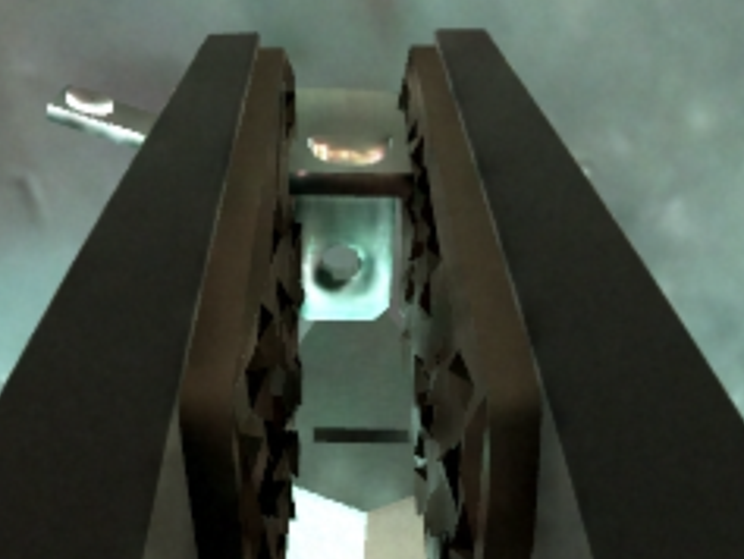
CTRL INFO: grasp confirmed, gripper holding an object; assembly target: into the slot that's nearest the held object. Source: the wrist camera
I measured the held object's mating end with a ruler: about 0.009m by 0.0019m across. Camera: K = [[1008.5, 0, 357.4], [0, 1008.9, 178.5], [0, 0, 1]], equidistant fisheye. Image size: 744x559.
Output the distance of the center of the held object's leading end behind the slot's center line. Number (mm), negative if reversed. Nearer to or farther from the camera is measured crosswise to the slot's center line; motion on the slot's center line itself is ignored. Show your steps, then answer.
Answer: Leading end at (339, 313), slot at (361, 435)
Gap along the axis ≈ 14.0 mm
Pushed straight in, it lands at (334, 436)
Its miss has a component of 2.3 px toward the viewer
Scale that way ≈ 5.74 px/mm
Offset = 2.3 / 5.74 = 0.4 mm
Final answer: -0.4
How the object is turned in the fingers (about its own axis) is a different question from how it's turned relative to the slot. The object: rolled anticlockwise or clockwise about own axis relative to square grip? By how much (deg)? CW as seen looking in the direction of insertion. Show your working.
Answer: Across its leading end, its midline runs from (290, 313) to (387, 314)
Square in the fingers, that would run from (290, 312) to (387, 314)
So it's rolled about 1° anticlockwise
Final answer: anticlockwise, 1 degree
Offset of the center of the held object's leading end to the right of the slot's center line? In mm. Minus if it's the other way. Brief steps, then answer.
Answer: Leading end at (339, 313), slot at (361, 435)
Gap along the axis ≈ 14.0 mm
Pushed straight in, it lands at (334, 436)
Its miss has a component of 26.8 px to the left
Scale that way ≈ 10.07 px/mm
Offset = 26.8 / 10.07 = 2.7 mm
Final answer: -2.7
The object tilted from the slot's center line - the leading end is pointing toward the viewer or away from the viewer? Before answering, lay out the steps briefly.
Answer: If it were straight, the object would be seen about 62° from end-on
It's seen about 54° from end-on
Its back end leans 62 - 54 = 8° toward the viewer, so its leading end points away from the viewer
Final answer: away
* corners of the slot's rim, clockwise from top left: (313, 427), (408, 429), (410, 443), (312, 442)
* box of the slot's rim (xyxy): [312, 427, 410, 443]
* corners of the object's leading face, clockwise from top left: (290, 307), (387, 308), (388, 320), (290, 319)
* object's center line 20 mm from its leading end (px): (345, 116)
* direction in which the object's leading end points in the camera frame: [-0.04, 0.88, 0.47]
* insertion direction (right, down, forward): [-0.04, 0.94, 0.35]
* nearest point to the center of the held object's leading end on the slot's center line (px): (367, 312)
